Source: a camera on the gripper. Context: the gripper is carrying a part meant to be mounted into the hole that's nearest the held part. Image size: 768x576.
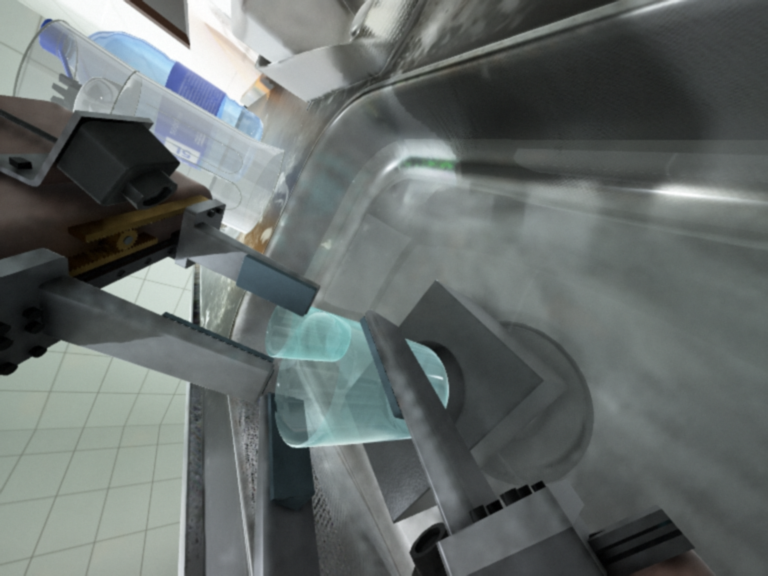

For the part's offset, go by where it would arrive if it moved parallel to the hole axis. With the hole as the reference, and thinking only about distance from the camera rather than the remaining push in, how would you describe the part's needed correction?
Closer to the camera
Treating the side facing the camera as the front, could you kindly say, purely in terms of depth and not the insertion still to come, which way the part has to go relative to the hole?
Toward the front
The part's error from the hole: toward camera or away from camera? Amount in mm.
Away from camera, 4 mm.
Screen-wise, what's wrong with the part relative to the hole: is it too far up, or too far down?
It's too far down on the screen.
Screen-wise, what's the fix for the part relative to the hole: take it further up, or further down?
Take it further up on the screen.
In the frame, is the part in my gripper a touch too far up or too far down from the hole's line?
down
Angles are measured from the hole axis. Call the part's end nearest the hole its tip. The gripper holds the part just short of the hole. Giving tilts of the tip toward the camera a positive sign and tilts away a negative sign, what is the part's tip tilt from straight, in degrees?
+2°
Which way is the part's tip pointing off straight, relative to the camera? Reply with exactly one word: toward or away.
toward
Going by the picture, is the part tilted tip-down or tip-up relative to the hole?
tip-down
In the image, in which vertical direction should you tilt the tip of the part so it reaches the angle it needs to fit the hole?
Up
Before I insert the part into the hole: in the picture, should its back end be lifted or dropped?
Dropped
